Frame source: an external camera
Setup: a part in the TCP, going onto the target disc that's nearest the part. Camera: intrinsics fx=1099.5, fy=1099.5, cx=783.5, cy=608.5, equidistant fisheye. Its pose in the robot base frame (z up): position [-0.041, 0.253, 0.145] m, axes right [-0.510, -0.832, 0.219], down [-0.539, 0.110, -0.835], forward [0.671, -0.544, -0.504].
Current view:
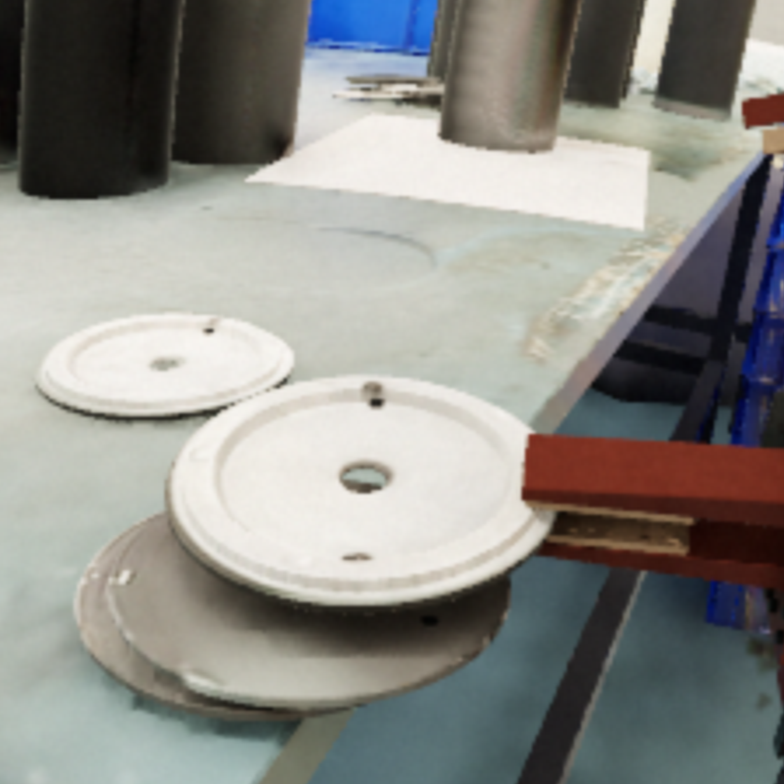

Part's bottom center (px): [363, 483]
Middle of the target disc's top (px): [309, 569]
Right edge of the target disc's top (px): [511, 571]
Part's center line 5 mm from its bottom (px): [363, 465]
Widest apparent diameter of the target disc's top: 403 px
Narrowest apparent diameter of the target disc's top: 221 px
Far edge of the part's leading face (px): [363, 385]
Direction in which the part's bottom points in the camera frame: [-0.23, 0.76, 0.60]
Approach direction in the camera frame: [-0.22, 0.84, 0.50]
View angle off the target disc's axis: 58.6°
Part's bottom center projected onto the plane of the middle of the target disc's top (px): [361, 538]
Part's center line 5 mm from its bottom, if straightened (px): [364, 464]
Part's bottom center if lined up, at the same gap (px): [310, 512]
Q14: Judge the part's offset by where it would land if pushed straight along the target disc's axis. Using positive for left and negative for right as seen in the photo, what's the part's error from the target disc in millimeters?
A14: -12.2 mm
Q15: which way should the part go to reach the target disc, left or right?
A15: left
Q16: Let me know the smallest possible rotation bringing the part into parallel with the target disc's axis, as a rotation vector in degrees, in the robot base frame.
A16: [3, 6, 0]
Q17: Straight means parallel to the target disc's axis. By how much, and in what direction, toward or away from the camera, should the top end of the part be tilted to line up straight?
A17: 6.8° away from the camera
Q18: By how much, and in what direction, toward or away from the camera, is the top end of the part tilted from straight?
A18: 6.8° toward the camera
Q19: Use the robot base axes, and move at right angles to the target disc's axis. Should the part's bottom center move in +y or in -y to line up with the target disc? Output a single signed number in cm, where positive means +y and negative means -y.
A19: +1.49
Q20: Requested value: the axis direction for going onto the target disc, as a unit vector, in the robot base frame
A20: [0.00, 0.00, -1.00]
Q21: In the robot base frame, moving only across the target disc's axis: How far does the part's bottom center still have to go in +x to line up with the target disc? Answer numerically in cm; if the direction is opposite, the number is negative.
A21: -1.16
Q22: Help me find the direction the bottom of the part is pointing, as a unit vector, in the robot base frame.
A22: [0.11, -0.06, -0.99]
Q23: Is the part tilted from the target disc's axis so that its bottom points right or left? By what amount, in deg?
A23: 1.9° right
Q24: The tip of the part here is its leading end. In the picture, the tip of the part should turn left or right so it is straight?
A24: left
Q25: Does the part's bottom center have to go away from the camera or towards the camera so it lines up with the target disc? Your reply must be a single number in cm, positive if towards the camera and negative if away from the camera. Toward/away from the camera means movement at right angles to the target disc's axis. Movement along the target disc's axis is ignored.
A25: +1.44
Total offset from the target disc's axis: 1.89 cm
